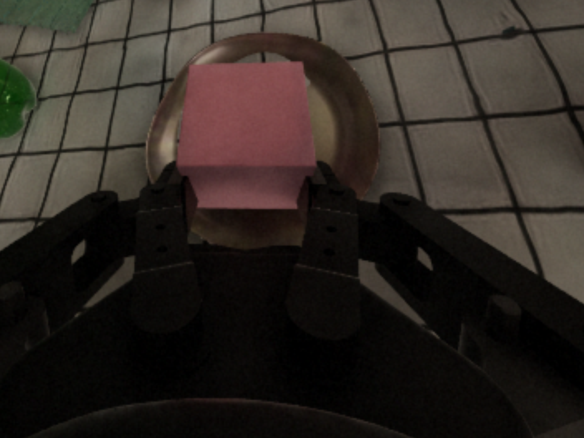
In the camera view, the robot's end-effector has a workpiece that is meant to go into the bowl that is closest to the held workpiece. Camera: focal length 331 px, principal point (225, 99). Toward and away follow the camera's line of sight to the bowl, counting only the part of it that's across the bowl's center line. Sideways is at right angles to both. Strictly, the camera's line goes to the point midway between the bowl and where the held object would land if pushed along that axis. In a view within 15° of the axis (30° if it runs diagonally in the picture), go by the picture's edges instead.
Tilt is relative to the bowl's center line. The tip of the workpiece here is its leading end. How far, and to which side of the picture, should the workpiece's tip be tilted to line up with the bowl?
14° to the right
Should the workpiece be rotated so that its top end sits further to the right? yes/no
no
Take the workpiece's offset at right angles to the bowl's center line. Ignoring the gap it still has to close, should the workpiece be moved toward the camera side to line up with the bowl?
No
